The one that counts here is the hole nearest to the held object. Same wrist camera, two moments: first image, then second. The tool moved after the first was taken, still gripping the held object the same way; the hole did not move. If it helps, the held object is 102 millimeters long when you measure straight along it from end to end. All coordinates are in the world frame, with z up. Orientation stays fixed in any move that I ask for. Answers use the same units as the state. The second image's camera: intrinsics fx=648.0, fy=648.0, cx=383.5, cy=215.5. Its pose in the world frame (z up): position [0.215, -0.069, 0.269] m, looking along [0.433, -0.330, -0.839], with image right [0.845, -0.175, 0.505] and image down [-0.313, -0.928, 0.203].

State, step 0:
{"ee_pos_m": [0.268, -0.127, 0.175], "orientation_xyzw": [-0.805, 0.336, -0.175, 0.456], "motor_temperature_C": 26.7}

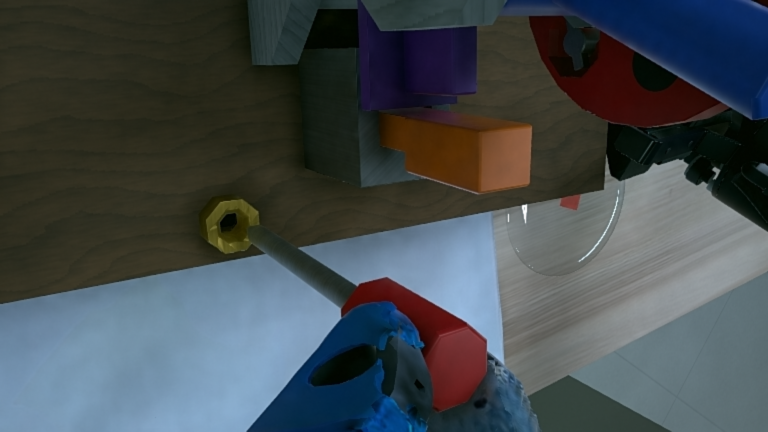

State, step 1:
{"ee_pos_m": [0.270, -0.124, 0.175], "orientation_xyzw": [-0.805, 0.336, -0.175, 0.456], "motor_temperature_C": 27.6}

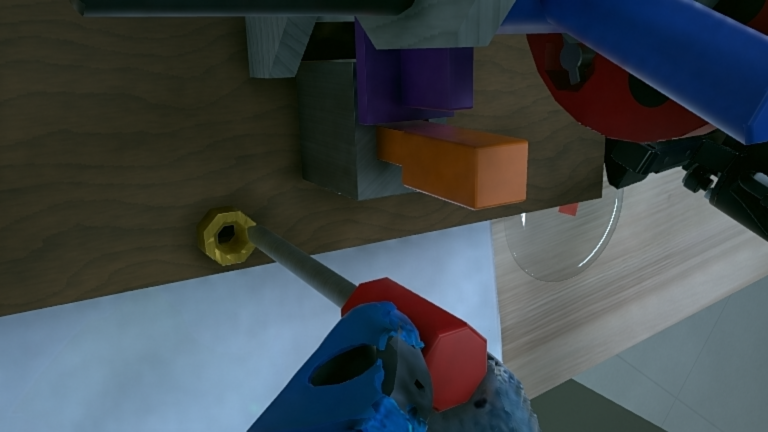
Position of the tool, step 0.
[0.268, -0.127, 0.175]
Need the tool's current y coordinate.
-0.124 m
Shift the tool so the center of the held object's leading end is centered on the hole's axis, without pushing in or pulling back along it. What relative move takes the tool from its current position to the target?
[-0.006, -0.001, 0.000]
